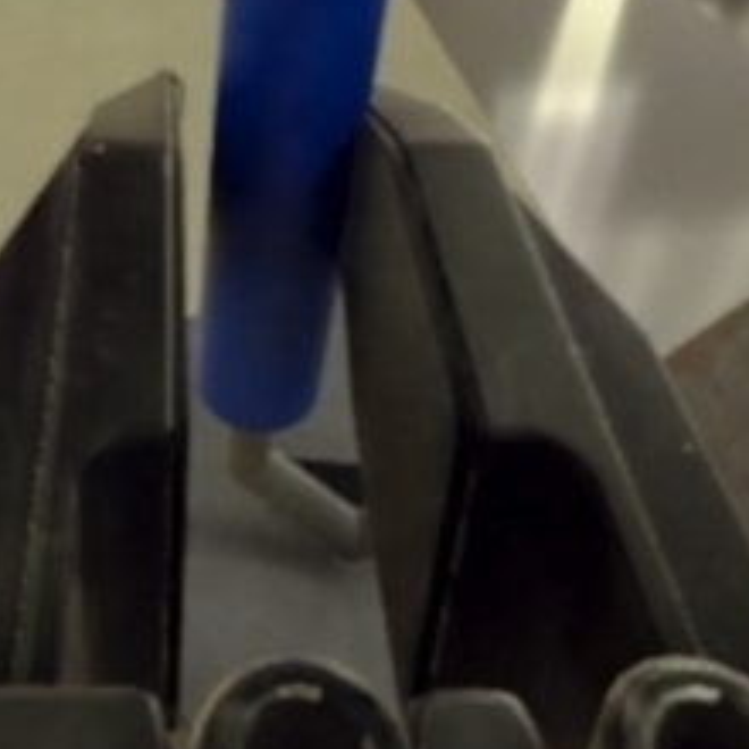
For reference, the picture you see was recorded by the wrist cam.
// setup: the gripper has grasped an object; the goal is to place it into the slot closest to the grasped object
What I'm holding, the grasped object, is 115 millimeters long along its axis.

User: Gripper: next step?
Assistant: Swing the object's rear end 4 degrees farther from the camera, pivoting on its lower end. Move the object 0.0103 m farther from the camera. Then push it straight in.
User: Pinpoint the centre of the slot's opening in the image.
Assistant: (366, 494)
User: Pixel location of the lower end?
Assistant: (350, 550)
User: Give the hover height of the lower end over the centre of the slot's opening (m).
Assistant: 0.0032 m
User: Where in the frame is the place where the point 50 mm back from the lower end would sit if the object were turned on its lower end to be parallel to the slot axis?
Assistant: (424, 220)
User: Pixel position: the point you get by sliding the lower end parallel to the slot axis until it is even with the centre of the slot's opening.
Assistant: (346, 567)
